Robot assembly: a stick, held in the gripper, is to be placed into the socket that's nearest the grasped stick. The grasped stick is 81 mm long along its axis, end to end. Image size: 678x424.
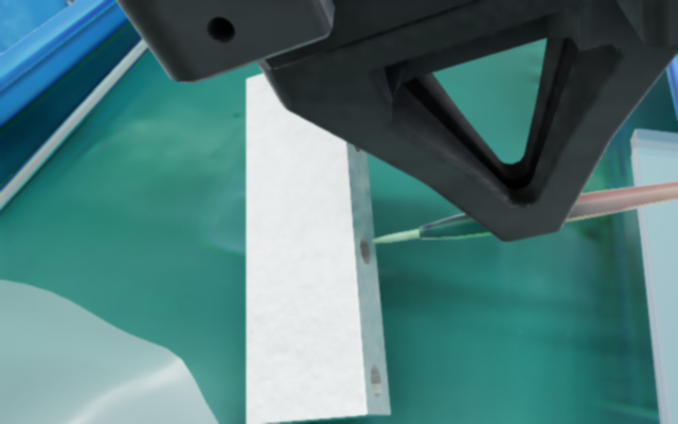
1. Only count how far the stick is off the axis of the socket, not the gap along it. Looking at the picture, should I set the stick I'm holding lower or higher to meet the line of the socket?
lower

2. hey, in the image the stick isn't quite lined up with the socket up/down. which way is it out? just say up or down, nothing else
up

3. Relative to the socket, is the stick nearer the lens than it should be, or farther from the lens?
Farther

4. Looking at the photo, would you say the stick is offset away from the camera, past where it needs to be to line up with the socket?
Yes

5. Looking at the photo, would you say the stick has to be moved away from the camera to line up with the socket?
No
